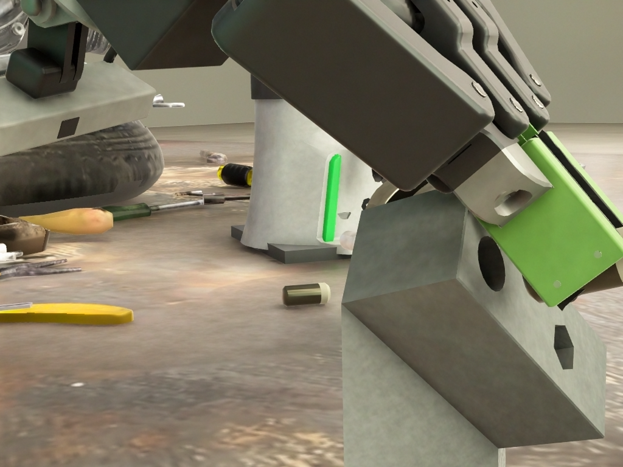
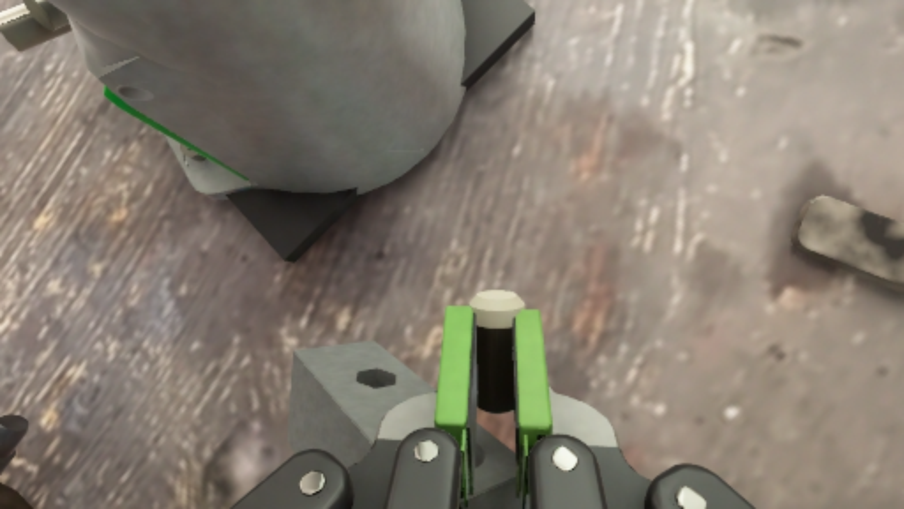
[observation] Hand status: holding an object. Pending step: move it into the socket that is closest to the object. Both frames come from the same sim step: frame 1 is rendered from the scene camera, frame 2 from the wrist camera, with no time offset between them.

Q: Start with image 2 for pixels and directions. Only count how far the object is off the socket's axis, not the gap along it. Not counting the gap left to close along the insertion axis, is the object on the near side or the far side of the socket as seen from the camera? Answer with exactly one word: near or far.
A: far

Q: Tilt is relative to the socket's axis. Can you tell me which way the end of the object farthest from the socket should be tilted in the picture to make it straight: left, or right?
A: Right

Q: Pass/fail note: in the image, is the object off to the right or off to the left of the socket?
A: Off to the right

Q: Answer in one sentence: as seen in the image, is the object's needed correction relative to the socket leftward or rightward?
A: Its needed correction is leftward.

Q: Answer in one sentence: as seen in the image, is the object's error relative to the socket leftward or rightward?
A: Its error is rightward.
